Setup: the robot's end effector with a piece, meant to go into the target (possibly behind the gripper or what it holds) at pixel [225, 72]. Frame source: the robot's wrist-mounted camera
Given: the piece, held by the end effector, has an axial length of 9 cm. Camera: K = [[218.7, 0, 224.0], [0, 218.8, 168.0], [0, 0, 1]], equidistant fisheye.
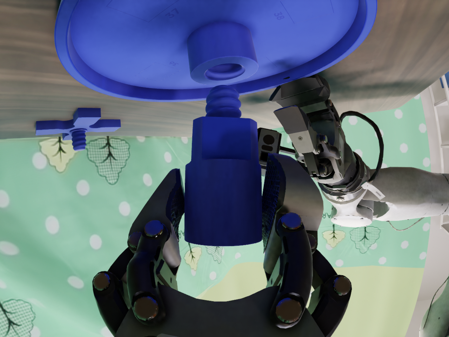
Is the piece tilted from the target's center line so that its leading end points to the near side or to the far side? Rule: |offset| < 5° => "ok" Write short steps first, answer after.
If it were straight, the piece would be seen about 71° from end-on
It's seen about 59° from end-on
Its tail end leans 71 - 59 = 12° to the near side, so its leading end points to the far side
Answer: far side
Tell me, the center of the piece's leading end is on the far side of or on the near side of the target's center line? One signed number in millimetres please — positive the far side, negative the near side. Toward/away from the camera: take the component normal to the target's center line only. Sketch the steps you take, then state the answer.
Leading end at (223, 91), target at (225, 72)
Gap along the axis ≈ 11.4 mm
Pushed straight in, it lands at (220, 75)
Its miss has a component of 2.1 px to the far side
Scale that way ≈ 0.59 px/mm
Offset = 2.1 / 0.59 = 3.6 mm
Answer: 3.6
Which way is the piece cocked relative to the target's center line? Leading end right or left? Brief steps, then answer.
Leading end at (223, 91)
50 mm back along its center line: (223, 168)
If it were straight, that would be at (234, 169)
The difference has a component of 10.8 px left
At about 1.68 px/mm, that's 10.8 / 1.68 = 6.4 mm
Its tail end leans asin(6.4 / 50) = 7° that way, so its leading end points right
Answer: right
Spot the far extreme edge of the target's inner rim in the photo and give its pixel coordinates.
(225, 79)
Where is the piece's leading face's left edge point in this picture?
(209, 92)
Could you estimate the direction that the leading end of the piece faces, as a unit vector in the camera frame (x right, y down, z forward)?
[0.00, -0.98, 0.18]
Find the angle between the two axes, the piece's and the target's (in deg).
14°
